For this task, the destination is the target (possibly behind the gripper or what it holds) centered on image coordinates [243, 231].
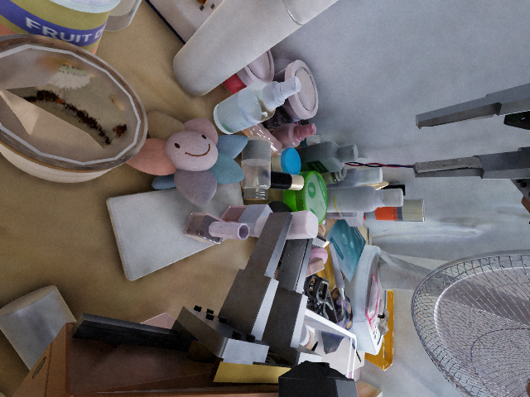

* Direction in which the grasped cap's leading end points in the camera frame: [-0.74, 0.18, 0.65]

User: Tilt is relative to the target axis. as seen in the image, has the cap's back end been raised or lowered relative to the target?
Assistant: it's been raised.

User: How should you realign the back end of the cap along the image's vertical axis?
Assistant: Tilt it down
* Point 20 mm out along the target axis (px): x=262, y=233
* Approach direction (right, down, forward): [-0.76, 0.05, 0.65]
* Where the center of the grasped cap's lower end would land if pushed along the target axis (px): x=247, y=227
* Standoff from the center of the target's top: 16.3 mm

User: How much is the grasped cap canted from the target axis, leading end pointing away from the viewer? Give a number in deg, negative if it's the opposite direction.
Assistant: 2
